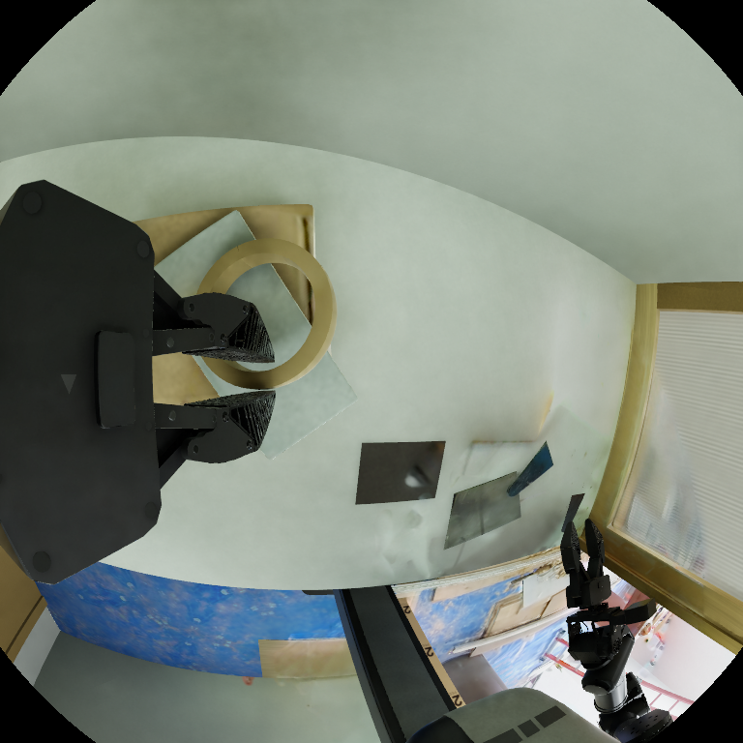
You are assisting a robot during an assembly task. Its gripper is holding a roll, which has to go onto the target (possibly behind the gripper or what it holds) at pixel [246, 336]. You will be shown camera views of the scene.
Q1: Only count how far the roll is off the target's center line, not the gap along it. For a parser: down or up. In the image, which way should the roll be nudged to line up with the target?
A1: down

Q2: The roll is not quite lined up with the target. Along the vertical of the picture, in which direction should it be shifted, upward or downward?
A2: Downward

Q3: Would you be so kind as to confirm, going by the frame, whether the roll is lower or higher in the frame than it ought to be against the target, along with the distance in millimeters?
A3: Higher, 13.6 mm

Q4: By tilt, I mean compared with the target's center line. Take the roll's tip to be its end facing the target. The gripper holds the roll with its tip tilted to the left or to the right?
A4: The tip is tilted to the right.

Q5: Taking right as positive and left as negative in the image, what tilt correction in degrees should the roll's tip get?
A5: -17°

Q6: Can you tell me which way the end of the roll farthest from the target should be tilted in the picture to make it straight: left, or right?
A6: Right

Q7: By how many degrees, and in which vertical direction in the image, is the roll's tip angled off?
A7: 8° down

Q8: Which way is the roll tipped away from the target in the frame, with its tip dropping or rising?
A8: dropping

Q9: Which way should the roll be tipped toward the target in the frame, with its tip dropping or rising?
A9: rising

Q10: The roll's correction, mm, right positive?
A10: -17.0 mm

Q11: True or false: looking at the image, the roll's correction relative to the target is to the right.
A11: False

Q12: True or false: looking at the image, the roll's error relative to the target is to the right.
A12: True
